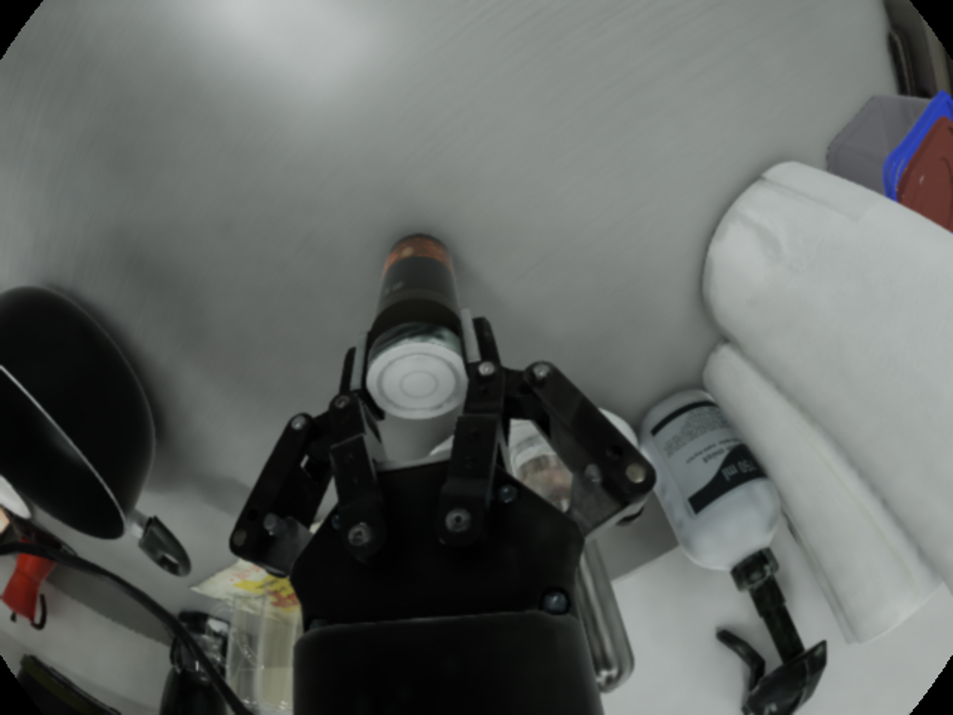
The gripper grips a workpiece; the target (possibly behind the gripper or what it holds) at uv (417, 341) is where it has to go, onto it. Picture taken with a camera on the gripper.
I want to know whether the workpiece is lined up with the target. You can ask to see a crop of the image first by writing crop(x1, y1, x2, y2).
crop(310, 250, 510, 450)
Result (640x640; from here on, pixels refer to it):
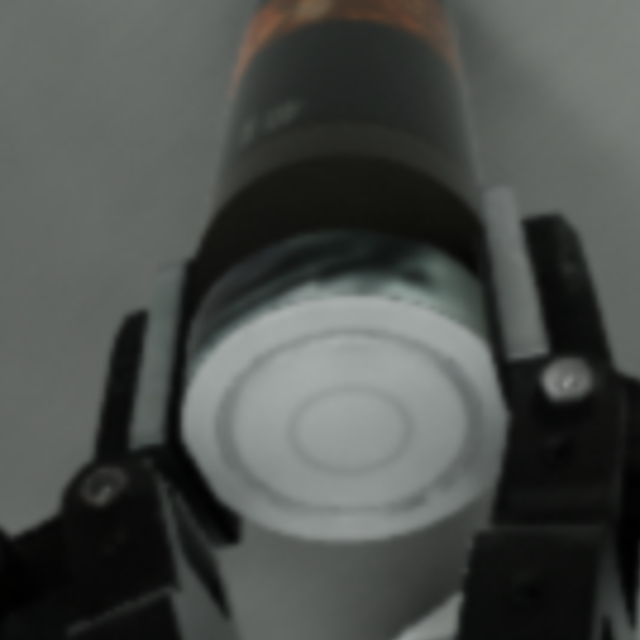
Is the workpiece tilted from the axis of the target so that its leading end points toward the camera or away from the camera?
toward
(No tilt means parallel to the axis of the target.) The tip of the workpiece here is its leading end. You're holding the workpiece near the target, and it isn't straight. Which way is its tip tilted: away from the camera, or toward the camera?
toward
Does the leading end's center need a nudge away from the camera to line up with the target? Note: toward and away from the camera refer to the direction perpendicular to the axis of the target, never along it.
no
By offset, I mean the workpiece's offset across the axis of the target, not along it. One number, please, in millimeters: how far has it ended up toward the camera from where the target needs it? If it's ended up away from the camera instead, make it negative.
-5 mm
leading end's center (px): (346, 360)
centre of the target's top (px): (345, 293)
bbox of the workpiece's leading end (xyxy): [187, 230, 504, 470]
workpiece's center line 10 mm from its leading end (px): (349, 415)
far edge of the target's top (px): (345, 415)
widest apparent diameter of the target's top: 306 px
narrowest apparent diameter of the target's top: 257 px
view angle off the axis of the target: 33 deg
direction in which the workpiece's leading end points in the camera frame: [-0.15, -0.66, 0.74]
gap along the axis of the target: 0.8 cm
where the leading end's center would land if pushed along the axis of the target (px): (346, 323)
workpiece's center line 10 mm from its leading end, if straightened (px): (346, 409)
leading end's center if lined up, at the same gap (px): (345, 329)
